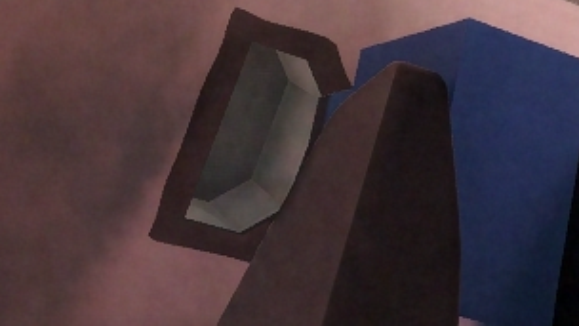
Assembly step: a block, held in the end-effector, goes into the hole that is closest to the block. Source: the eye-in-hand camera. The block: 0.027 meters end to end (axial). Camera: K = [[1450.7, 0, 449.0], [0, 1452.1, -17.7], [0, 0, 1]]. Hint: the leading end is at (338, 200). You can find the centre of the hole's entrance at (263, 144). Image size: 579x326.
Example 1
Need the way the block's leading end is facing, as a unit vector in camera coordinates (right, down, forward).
[-0.52, 0.19, 0.83]
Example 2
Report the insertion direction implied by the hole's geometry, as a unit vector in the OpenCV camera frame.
[-0.44, -0.15, 0.89]
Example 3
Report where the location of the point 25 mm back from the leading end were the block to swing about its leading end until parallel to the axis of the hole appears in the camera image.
(467, 300)
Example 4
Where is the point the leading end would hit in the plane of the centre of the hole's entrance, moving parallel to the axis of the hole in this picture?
(268, 145)
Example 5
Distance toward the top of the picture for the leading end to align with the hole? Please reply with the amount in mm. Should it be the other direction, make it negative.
0.2
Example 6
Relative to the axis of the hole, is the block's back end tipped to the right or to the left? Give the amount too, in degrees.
Right, 7°
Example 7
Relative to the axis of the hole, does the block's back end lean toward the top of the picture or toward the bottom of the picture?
Up
